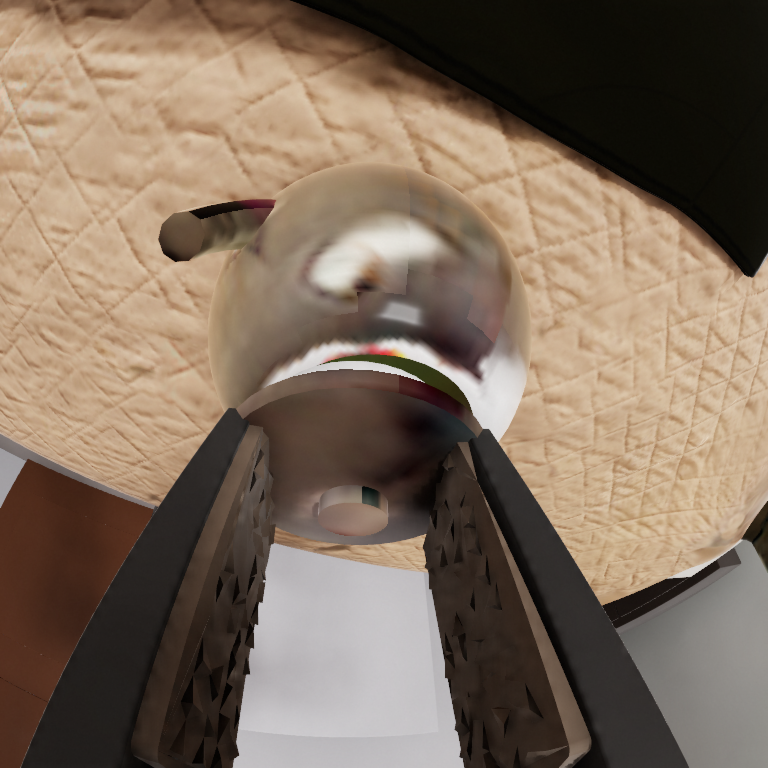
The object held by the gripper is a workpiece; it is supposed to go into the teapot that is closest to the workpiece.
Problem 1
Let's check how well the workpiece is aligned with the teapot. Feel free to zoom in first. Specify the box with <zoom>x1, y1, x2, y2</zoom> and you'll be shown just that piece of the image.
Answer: <zoom>90, 190, 510, 610</zoom>
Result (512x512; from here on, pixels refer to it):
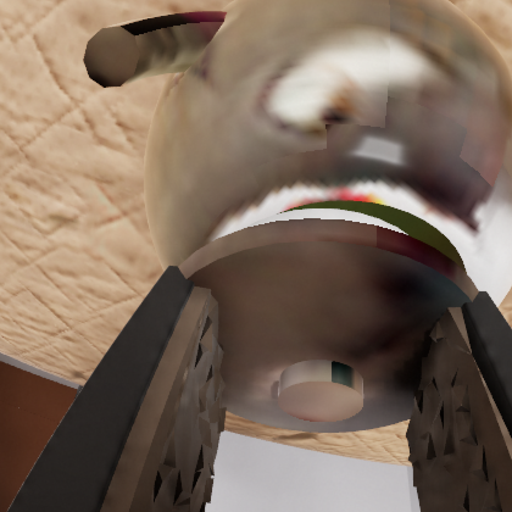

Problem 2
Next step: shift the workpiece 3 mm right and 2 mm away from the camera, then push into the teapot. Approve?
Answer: Yes. It's already straight, so go ahead.
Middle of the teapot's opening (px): (343, 303)
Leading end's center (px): (323, 301)
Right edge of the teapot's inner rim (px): (466, 302)
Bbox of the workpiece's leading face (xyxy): [209, 208, 440, 365]
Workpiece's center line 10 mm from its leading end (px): (321, 355)
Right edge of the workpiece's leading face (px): (439, 301)
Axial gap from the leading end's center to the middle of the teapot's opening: 2 mm
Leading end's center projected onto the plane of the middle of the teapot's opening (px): (324, 294)
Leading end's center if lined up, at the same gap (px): (343, 311)
